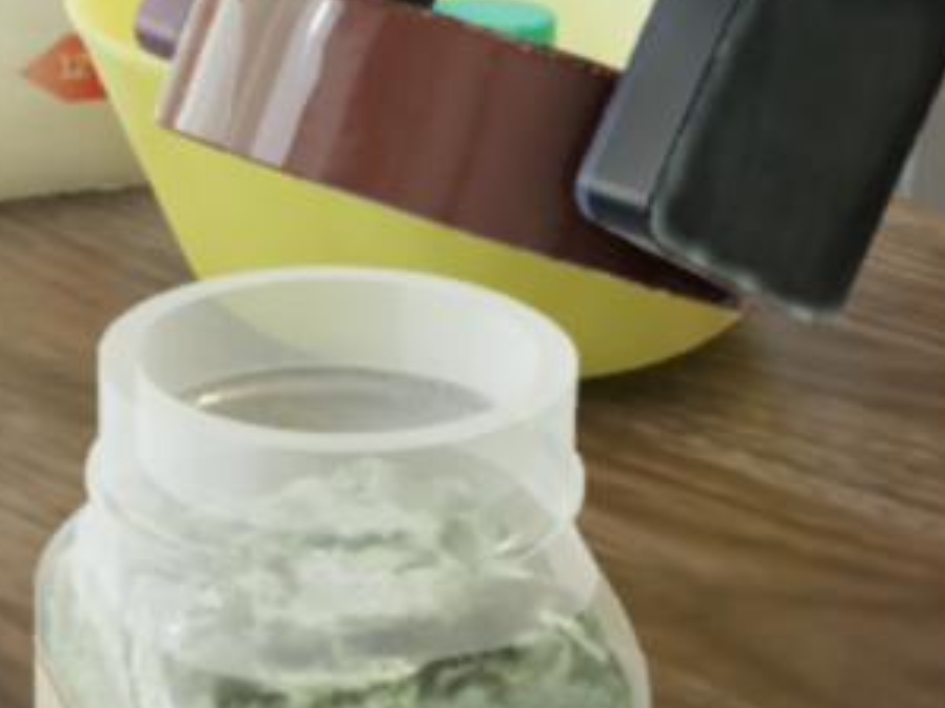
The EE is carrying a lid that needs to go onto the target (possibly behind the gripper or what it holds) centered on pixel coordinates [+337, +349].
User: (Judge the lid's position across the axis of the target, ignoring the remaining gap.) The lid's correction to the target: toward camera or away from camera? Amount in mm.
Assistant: Away from camera, 12.7 mm.
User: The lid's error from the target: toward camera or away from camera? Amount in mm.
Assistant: Toward camera, 12.7 mm.
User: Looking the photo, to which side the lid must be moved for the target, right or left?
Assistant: Left
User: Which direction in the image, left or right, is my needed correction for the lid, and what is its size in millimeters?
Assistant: Left, 8.2 mm
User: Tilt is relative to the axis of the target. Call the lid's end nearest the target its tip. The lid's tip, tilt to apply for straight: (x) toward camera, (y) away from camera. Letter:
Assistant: y
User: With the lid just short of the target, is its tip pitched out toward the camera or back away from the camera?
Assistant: Out toward the camera
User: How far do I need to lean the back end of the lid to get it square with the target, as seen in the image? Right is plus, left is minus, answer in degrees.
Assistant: -16°
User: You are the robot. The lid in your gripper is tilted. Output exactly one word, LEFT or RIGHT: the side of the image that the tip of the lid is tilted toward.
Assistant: LEFT
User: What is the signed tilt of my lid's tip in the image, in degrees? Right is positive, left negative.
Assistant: -16°
